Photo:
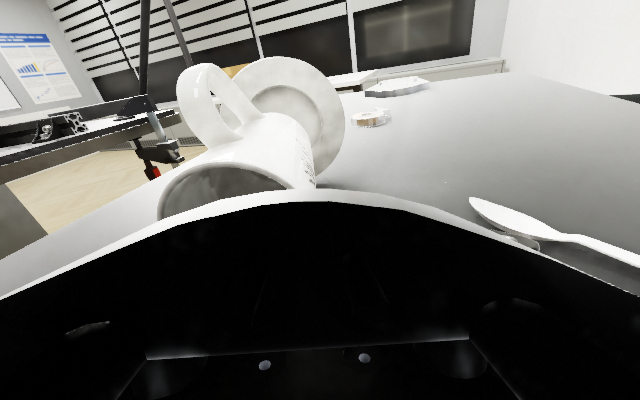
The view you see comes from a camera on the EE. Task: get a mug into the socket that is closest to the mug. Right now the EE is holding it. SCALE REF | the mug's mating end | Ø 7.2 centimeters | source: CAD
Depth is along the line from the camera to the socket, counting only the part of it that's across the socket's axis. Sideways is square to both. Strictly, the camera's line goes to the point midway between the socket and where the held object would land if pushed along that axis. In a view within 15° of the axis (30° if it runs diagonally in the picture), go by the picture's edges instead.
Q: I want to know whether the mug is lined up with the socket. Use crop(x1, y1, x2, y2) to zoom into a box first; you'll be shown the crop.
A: crop(220, 60, 410, 250)
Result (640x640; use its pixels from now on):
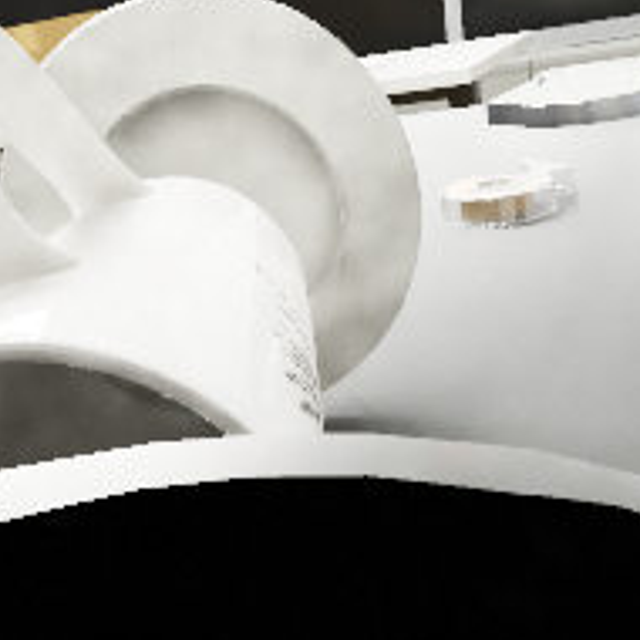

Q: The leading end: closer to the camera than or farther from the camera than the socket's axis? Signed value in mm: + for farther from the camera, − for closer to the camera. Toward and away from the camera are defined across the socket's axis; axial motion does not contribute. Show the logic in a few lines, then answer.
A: Leading end at (187, 300), socket at (213, 229)
Gap along the axis ≈ 13.4 mm
Pushed straight in, it lands at (192, 286)
Its miss has a component of 61.2 px farther from the camera
Scale that way ≈ 3.3 px/mm
Offset = 61.2 / 3.3 = 18.5 mm
Final answer: 18.5

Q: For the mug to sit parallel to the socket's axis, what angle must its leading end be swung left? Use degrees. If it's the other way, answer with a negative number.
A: 0

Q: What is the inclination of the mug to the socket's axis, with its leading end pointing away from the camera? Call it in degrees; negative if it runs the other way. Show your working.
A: If it were straight, the mug would be seen about 19° from end-on
It's seen about 23° from end-on
Its rear end leans 23 - 19 = 4° farther from the camera, so its leading end points closer to the camera
Final answer: -4
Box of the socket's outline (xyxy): [80, 85, 344, 353]
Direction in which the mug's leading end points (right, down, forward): [0.00, -0.53, 0.85]
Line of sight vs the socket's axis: 14 degrees
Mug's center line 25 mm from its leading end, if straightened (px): (175, 329)
